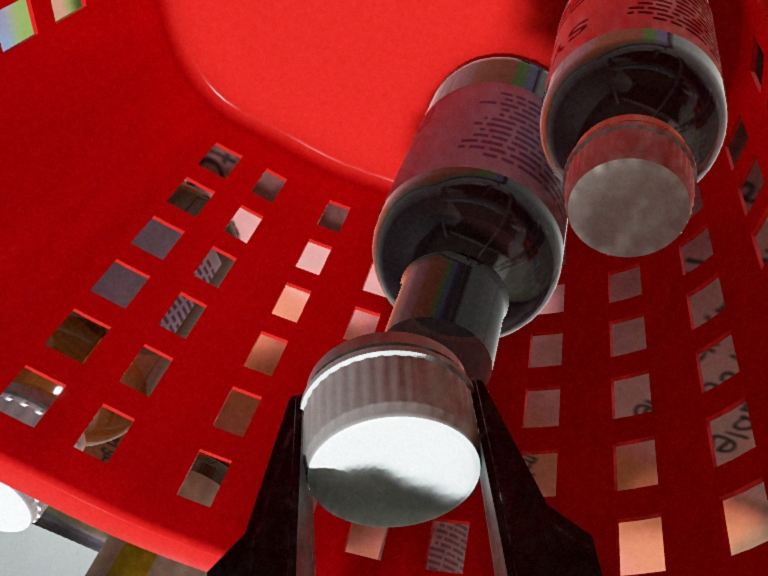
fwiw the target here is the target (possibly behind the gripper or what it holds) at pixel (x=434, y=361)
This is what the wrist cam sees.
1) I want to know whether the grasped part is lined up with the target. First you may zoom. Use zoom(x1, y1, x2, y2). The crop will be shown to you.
zoom(230, 230, 520, 520)
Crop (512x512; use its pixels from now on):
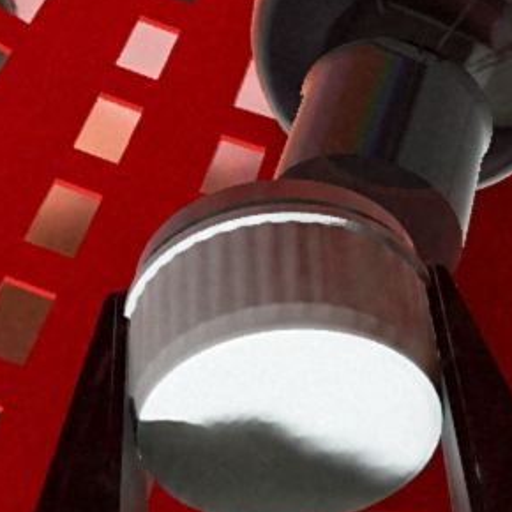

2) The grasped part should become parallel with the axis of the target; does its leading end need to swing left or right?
Right

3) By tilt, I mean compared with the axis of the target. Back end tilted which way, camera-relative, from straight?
Toward the camera.

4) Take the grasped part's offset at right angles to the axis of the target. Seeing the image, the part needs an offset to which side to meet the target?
The right

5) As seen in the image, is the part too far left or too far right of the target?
Too far left

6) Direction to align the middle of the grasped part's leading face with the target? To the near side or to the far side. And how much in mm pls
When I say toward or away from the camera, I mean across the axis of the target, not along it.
2 mm to the far side

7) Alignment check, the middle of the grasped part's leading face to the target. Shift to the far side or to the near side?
Far side

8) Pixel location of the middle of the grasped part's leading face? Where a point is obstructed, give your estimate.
(277, 283)

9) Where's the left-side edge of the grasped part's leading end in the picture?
(134, 268)

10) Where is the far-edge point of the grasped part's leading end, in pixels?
(253, 377)

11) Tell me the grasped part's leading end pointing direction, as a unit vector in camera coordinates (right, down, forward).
[-0.06, -0.62, 0.78]

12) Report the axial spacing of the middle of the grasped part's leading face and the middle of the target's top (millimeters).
12

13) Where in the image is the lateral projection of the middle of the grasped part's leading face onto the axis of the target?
(337, 314)

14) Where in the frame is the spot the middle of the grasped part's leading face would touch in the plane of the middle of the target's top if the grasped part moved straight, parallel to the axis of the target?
(305, 201)

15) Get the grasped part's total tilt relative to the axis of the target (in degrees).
18
